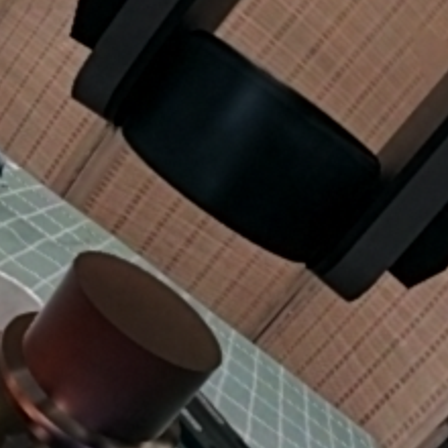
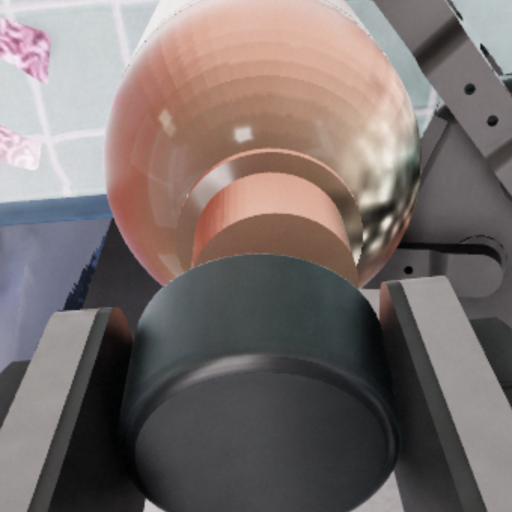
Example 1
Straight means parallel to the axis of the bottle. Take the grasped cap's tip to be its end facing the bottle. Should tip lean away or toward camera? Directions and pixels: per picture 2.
away
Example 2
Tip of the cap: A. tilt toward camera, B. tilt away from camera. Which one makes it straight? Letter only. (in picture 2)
B
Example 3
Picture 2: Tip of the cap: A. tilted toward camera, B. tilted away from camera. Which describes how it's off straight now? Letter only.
A
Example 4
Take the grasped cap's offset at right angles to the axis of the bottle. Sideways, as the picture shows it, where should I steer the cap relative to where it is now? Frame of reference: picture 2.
Further right
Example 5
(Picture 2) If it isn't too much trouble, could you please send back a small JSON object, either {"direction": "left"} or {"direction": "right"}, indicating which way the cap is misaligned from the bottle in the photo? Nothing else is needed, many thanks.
{"direction": "left"}
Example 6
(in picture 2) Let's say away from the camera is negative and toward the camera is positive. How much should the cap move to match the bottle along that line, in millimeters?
-2.1 mm
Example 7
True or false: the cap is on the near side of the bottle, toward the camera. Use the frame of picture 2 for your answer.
True
